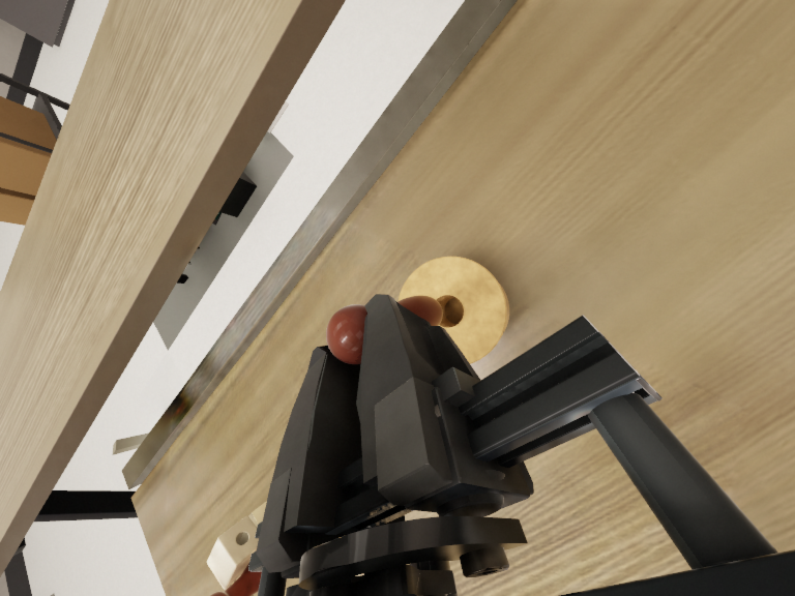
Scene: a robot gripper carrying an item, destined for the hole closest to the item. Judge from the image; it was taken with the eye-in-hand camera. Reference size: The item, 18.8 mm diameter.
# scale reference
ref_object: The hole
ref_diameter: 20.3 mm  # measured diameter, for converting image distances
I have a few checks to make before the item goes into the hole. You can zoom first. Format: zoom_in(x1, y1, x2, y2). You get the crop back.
zoom_in(380, 260, 490, 370)
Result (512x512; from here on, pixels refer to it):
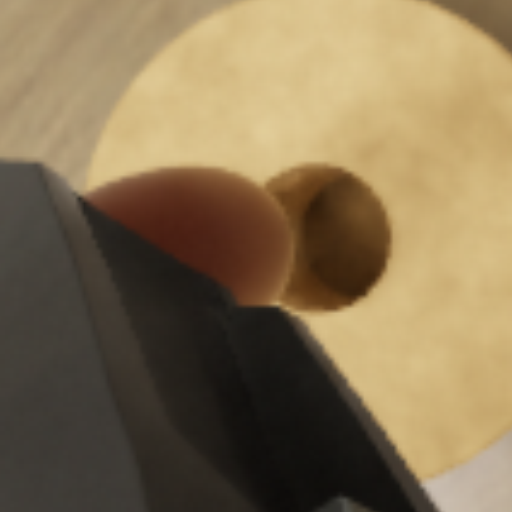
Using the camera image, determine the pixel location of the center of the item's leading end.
[222, 246]
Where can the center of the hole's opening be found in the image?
[314, 238]
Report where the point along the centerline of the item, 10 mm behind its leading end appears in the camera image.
[189, 255]
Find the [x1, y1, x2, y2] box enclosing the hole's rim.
[241, 163, 391, 313]
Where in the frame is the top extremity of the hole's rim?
[313, 163]
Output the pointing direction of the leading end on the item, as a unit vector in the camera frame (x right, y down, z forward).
[0.44, -0.05, 0.89]
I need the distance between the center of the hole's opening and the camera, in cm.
17.5 cm
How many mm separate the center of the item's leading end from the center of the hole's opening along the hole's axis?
Unclear from nearly end-on: roughly 27 to 46 mm. A side view would help.
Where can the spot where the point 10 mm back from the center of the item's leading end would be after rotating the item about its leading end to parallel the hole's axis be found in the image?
[193, 247]
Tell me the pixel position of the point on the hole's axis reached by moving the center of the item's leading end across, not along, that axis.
[237, 242]
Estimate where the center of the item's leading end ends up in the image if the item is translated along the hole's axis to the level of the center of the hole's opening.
[302, 241]
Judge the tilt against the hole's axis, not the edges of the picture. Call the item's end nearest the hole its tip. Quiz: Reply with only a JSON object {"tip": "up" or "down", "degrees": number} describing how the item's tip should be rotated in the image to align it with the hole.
{"tip": "down", "degrees": 5}
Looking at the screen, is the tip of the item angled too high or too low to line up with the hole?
Too high
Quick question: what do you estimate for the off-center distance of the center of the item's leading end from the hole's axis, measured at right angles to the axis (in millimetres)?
1.7
